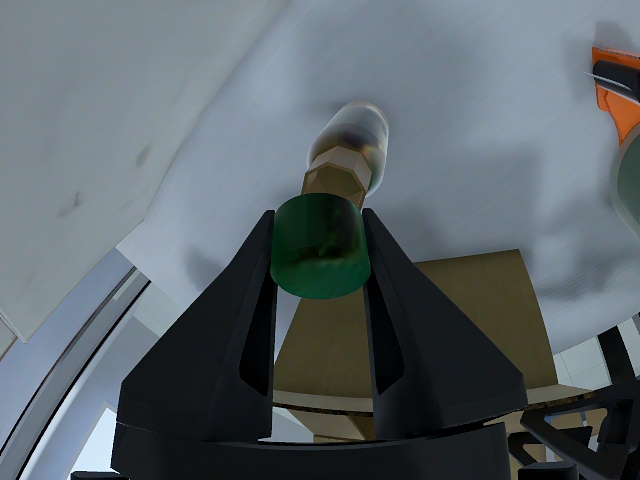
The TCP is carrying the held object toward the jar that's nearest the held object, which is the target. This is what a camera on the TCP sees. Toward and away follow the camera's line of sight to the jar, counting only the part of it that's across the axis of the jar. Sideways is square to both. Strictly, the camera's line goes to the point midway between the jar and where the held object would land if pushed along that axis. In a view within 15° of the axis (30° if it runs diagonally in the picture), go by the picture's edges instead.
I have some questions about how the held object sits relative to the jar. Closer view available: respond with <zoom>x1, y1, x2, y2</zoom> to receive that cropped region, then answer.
<zoom>210, 120, 390, 300</zoom>
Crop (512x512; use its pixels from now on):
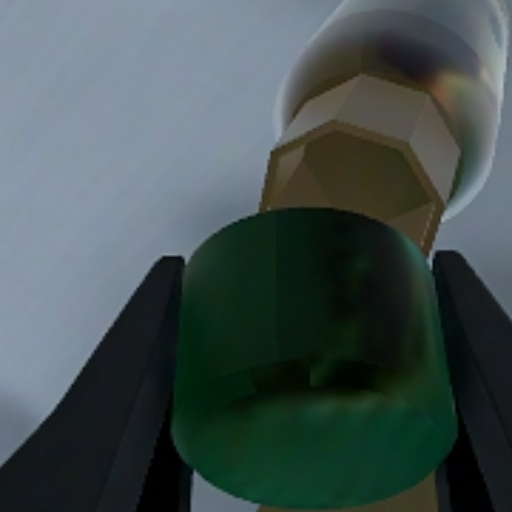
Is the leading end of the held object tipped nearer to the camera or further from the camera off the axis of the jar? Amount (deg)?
nearer, 9°
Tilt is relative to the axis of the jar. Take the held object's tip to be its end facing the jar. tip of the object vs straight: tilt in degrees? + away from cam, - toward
-9°
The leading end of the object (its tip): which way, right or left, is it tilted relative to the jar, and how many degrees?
Left, 20°
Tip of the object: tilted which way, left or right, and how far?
20° to the left
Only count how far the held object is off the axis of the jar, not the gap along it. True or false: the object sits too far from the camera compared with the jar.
True
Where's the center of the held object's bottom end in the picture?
x=308, y=295
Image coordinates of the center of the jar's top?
x=349, y=210
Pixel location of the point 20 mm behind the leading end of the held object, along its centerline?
x=311, y=433
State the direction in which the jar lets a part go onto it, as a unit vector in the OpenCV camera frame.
[0.25, -0.60, 0.76]
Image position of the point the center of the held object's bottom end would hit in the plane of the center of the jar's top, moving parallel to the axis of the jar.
x=337, y=233
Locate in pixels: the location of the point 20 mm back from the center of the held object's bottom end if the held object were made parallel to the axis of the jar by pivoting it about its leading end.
x=261, y=398
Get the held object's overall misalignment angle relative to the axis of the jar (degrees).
22°
